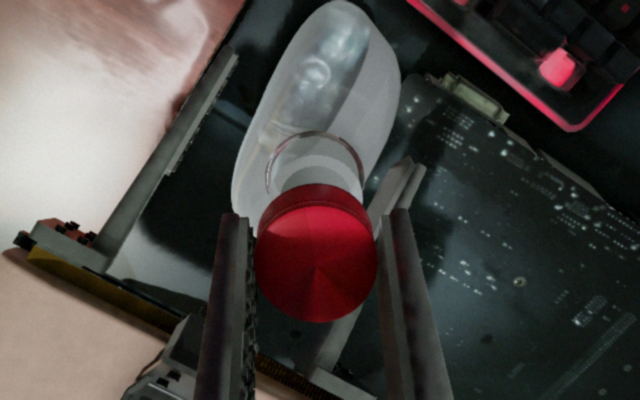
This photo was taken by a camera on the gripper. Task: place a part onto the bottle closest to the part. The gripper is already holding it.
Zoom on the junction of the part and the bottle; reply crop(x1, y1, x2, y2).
crop(210, 40, 450, 280)
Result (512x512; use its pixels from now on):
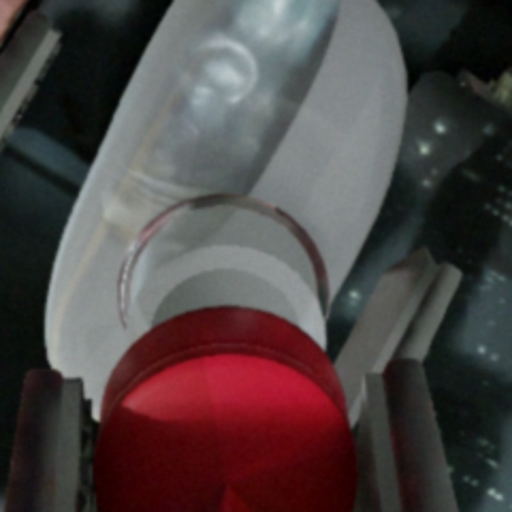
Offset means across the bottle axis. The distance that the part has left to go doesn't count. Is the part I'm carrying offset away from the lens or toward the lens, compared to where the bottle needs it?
It's offset away from the lens.
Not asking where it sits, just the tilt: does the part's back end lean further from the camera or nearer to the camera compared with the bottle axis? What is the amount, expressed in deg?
Nearer, 3°
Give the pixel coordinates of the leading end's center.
(225, 425)
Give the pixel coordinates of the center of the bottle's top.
(225, 342)
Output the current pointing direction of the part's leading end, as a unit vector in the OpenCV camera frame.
[-0.02, -0.30, 0.95]
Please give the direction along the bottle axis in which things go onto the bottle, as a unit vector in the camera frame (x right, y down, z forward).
[-0.02, -0.35, 0.94]
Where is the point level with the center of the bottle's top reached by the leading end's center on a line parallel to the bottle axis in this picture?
(224, 403)
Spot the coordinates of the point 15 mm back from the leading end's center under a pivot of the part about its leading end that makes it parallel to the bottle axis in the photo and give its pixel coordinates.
(226, 480)
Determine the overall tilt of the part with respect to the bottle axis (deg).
3°
